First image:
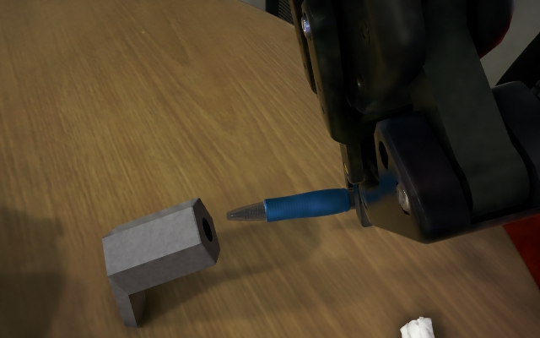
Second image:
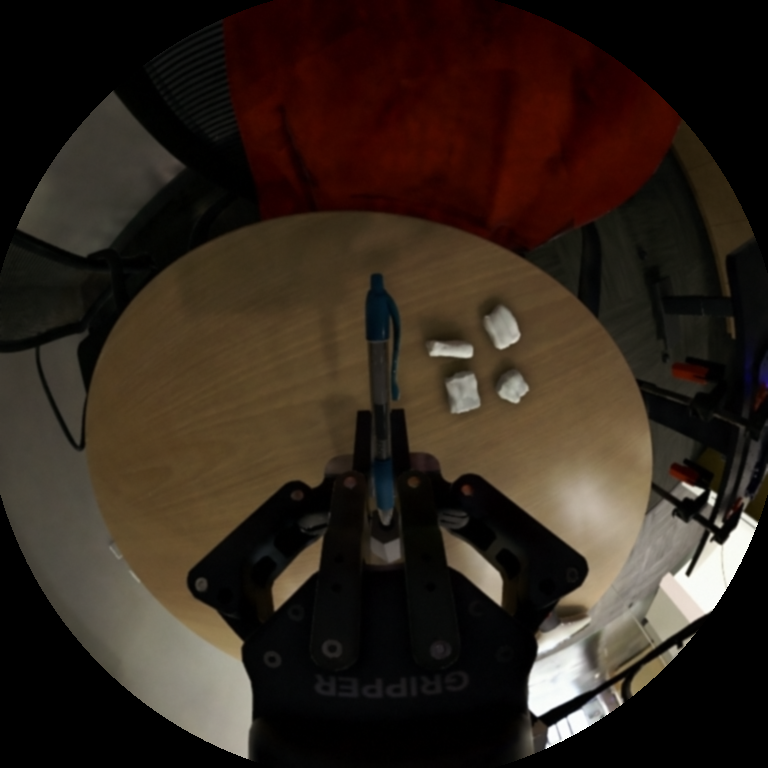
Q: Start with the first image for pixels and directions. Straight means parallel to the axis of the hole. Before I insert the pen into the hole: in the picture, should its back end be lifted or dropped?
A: Lifted

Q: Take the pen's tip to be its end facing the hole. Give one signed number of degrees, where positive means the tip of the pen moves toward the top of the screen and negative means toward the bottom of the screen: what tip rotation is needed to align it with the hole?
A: -12

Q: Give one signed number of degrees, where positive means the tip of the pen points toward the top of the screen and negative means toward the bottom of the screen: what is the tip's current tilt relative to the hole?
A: 12

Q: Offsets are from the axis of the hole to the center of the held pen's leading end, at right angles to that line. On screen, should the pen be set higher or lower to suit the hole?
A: lower

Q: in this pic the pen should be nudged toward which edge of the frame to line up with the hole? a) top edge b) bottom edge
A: b

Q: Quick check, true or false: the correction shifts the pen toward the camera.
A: False

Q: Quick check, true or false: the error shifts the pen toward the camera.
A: True

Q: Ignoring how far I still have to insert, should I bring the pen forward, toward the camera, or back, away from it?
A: I should bring it back.

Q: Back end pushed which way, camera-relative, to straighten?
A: Toward the camera.

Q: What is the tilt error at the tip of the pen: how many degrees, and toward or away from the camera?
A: 10° toward the camera

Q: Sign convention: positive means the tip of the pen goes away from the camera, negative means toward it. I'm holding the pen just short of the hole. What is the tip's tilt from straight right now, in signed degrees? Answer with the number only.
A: -10
